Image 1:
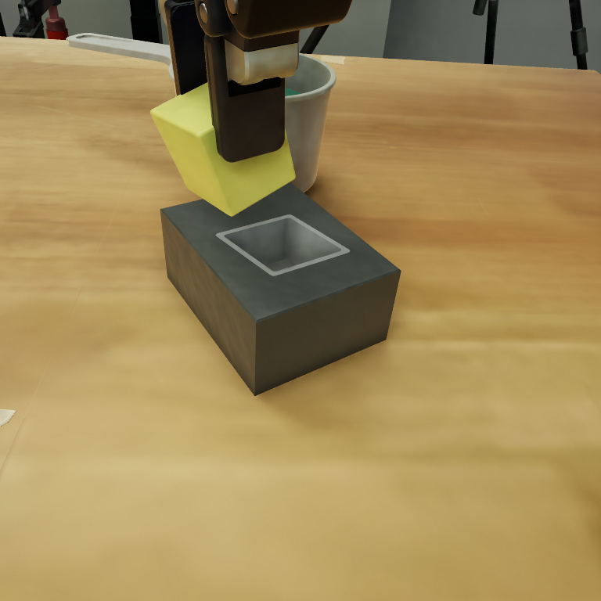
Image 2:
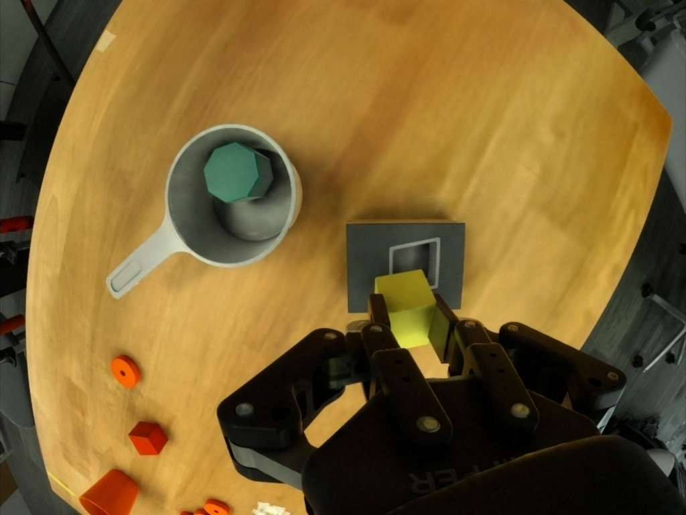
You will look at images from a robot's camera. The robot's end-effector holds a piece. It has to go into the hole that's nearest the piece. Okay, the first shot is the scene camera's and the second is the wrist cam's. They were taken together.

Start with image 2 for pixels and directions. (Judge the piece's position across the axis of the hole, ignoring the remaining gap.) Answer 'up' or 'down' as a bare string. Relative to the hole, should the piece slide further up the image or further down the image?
up
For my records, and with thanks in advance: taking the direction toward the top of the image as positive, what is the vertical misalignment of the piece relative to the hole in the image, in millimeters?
-10.3 mm
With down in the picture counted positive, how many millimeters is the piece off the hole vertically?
10.3 mm
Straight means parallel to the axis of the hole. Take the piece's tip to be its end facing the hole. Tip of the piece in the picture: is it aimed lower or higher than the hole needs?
higher
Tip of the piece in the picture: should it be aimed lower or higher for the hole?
lower
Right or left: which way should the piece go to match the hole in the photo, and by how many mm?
Right, 14.0 mm
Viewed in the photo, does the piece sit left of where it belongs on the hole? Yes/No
Yes
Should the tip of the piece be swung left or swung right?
It should be swung right.
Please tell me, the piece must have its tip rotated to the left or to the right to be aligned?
To the right.
